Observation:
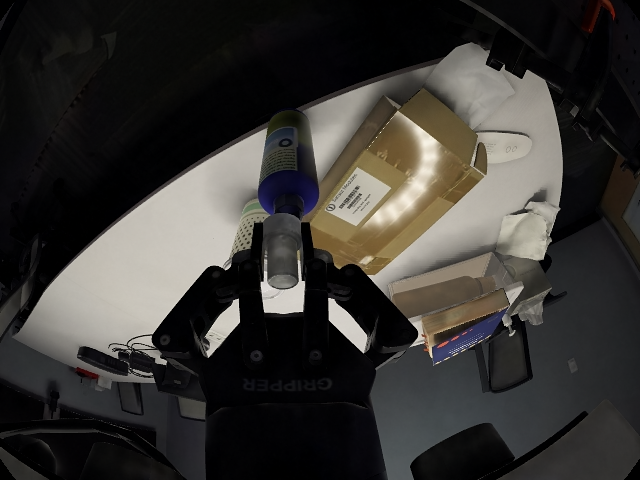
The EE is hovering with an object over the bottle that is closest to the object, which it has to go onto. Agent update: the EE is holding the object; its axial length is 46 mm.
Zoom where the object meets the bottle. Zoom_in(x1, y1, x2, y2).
zoom_in(220, 180, 340, 300)
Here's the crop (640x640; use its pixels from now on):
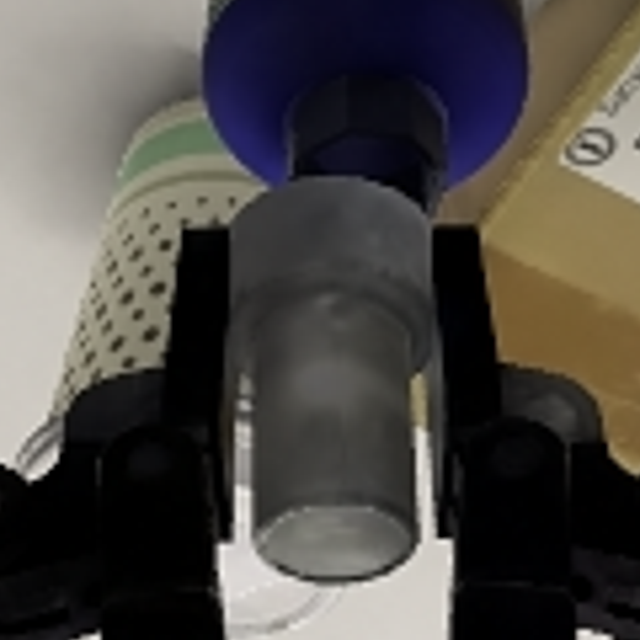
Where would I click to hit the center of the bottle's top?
x=366, y=188
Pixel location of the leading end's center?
x=330, y=251
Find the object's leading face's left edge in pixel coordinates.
x=221, y=254
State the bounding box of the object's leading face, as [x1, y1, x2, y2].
[222, 173, 437, 322]
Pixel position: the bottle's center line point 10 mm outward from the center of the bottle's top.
x=367, y=239
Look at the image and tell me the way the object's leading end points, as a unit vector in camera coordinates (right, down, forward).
[-0.10, -0.76, 0.64]
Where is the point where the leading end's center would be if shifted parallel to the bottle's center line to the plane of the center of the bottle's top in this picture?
x=330, y=175
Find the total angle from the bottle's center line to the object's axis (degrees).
1 degree
